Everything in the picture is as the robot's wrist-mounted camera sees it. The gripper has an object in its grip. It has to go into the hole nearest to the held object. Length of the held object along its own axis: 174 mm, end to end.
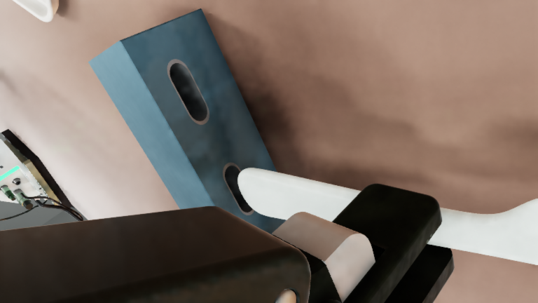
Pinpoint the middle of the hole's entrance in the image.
[240, 189]
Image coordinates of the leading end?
[242, 189]
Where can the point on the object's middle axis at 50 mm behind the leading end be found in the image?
[339, 208]
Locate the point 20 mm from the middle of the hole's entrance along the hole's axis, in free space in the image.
[268, 194]
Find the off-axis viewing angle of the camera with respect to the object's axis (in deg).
42 degrees
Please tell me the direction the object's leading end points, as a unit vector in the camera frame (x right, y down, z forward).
[-0.71, -0.05, 0.70]
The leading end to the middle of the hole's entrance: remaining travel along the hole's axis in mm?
8.0 mm
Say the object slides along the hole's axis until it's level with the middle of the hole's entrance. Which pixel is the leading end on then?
[231, 187]
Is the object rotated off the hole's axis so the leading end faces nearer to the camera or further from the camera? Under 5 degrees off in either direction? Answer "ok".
ok
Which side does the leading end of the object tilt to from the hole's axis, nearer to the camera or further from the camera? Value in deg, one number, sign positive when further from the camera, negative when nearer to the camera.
-4
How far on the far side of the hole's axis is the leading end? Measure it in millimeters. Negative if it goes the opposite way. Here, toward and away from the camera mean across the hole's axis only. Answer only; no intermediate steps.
-4.8
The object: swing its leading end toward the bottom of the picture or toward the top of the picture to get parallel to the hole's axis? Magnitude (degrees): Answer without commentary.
Down, 1 degree
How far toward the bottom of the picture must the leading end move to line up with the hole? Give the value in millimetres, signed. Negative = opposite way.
0.3
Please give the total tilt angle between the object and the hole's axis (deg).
4 degrees
